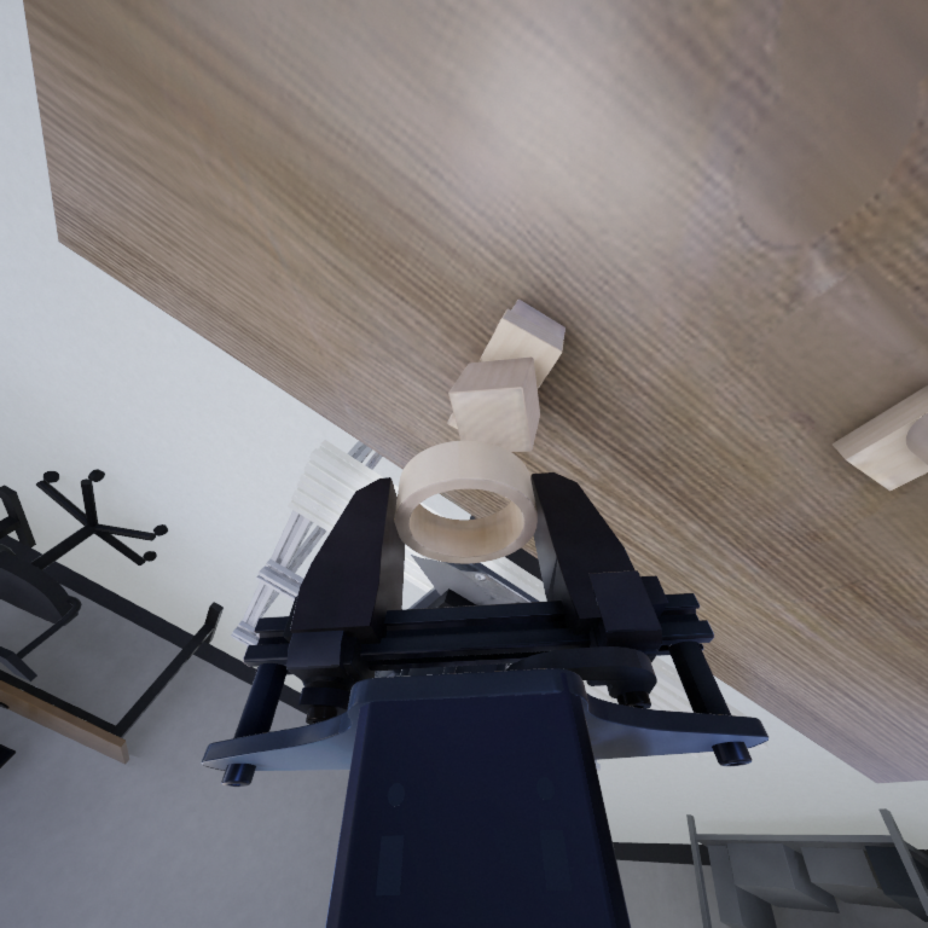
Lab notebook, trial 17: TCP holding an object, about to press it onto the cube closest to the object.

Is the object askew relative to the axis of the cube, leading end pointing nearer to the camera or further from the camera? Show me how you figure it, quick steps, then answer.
Leading end at (465, 488)
10 mm back along its center line: (466, 513)
If it were straight, that would be at (456, 509)
The difference has a component of 1.1 px further from the camera
At about 2.33 px/mm, that's 1.1 / 2.33 = 0.5 mm
Its back end leans asin(0.5 / 10) = 3° that way, so its leading end points nearer to the camera
So: nearer

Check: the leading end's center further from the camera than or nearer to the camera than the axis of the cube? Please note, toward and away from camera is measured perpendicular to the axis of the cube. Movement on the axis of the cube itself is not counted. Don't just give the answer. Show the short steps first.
Leading end at (465, 488), cube at (490, 423)
Gap along the axis ≈ 38.5 mm
Pushed straight on, it lands at (490, 427)
Its miss has a component of 4.4 px further from the camera
Scale that way ≈ 2.14 px/mm
Offset = 4.4 / 2.14 = 2.1 mm
So: further

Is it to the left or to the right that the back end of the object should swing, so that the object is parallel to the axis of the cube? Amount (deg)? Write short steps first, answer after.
Leading end at (465, 488)
10 mm back along its center line: (466, 513)
If it were straight, that would be at (456, 509)
The difference has a component of 10.2 px to the right
At about 3.33 px/mm, that's 10.2 / 3.33 = 3.1 mm
Its back end leans asin(3.1 / 10) = 18° that way, so its leading end points to the left
So: 18° left
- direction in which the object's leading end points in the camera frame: [-0.02, -0.70, 0.71]
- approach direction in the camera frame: [0.26, -0.58, 0.77]
